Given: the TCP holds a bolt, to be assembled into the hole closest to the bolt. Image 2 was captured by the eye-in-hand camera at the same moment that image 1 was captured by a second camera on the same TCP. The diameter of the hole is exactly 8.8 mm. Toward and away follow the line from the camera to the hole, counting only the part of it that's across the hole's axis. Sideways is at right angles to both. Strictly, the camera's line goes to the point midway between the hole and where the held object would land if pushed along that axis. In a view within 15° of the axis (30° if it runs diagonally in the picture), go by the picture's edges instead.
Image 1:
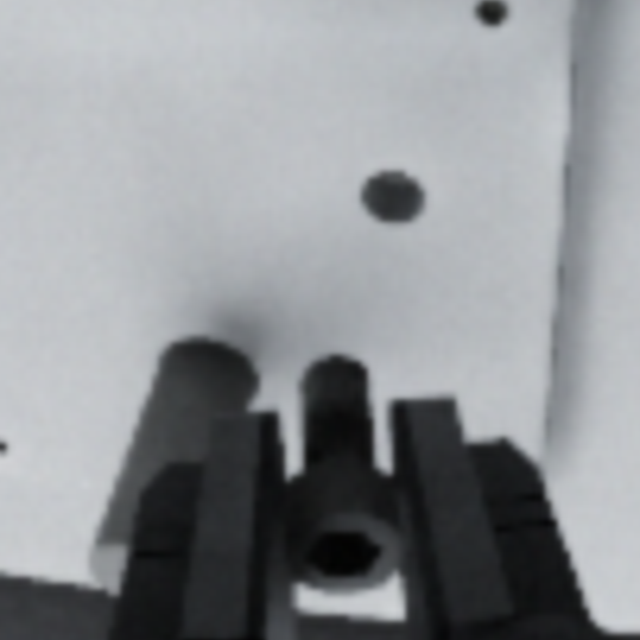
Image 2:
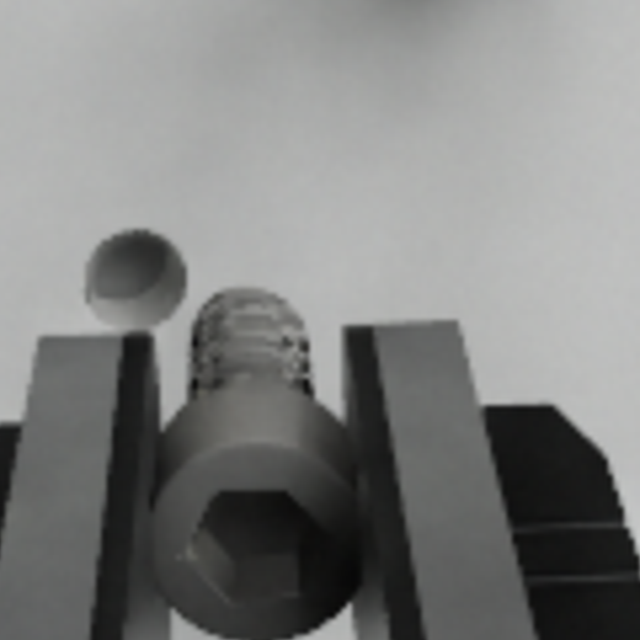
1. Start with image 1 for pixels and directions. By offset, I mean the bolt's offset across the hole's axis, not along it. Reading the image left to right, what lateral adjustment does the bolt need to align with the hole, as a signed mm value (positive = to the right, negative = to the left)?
+2.8 mm

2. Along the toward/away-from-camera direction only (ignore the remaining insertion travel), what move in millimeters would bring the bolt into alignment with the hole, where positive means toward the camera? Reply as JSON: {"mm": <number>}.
{"mm": 5.0}

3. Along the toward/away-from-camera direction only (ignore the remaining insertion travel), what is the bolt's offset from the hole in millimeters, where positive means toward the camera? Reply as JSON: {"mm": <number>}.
{"mm": -5.0}

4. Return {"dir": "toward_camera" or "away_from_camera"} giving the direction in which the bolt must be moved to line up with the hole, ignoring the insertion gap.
{"dir": "toward_camera"}

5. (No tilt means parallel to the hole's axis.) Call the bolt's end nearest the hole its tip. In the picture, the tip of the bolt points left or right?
left

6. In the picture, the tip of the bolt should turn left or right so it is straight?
right

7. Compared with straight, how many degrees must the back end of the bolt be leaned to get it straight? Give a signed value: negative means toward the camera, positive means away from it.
+8°

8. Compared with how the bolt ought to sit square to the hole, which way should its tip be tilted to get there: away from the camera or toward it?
Toward it

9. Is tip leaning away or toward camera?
away
